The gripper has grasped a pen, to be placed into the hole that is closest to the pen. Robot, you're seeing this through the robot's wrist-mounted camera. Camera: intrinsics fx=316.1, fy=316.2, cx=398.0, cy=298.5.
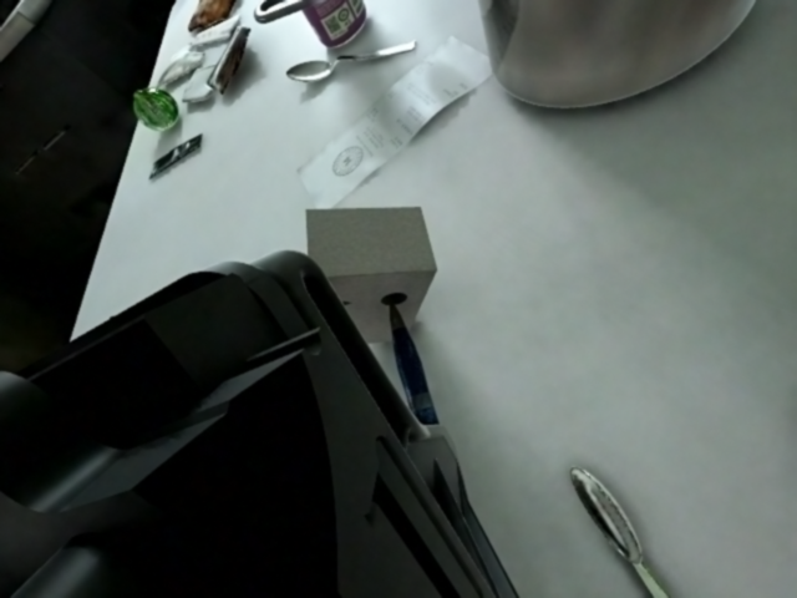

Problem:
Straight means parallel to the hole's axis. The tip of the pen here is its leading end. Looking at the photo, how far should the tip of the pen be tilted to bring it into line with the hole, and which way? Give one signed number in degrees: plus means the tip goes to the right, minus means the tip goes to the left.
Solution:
6°

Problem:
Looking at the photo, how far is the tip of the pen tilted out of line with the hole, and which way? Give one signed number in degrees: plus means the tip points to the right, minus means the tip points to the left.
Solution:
-6°

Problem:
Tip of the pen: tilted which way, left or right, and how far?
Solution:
6° to the left

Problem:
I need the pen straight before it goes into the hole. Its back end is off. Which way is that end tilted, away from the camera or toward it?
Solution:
Away from the camera.

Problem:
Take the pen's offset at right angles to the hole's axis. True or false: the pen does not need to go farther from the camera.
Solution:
True

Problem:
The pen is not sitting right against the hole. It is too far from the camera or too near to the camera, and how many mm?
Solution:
Too far from the camera, by 3.7 mm.

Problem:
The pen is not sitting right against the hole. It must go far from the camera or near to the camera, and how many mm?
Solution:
Near to the camera, by 3.7 mm.

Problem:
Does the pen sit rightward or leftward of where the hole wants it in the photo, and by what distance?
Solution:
Leftward, 1.7 mm

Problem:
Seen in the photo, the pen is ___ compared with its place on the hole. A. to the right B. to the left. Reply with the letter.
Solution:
B
